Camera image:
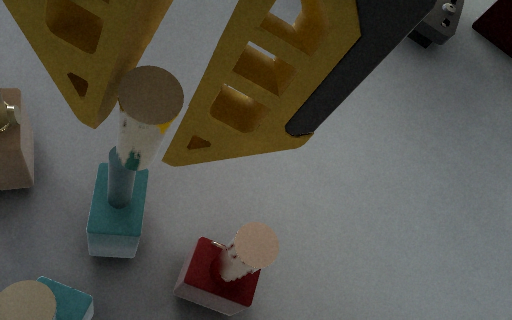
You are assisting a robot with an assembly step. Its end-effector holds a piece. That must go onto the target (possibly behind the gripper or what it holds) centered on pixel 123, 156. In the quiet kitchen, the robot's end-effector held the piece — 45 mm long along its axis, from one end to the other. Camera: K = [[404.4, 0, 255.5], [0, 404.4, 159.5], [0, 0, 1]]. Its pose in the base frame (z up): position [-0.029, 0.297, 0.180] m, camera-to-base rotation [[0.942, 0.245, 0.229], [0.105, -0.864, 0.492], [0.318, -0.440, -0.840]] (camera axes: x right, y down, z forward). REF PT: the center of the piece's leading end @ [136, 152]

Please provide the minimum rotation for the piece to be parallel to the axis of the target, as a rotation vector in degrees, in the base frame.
[-10, -3, 0]

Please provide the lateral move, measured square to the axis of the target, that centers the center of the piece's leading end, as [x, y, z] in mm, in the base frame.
[-3.7, -1.1, 0.0]

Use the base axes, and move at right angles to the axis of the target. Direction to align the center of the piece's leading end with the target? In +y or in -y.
-y

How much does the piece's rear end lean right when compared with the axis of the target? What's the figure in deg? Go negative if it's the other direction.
2

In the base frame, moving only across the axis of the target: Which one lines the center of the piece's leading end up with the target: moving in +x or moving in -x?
-x

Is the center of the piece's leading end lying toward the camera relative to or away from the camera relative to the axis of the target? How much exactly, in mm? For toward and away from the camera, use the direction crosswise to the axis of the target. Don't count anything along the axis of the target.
0.6 mm away

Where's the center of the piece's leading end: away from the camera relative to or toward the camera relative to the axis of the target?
Away

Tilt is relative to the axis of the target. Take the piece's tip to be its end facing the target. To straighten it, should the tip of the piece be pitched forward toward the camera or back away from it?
The tip should be pitched forward toward the camera.

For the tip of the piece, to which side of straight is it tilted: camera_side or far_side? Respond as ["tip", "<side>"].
["tip", "far_side"]
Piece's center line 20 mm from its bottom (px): [141, 131]
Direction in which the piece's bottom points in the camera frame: [-0.35, 0.28, 0.90]
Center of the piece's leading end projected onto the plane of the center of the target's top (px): [135, 156]
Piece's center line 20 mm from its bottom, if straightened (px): [141, 120]
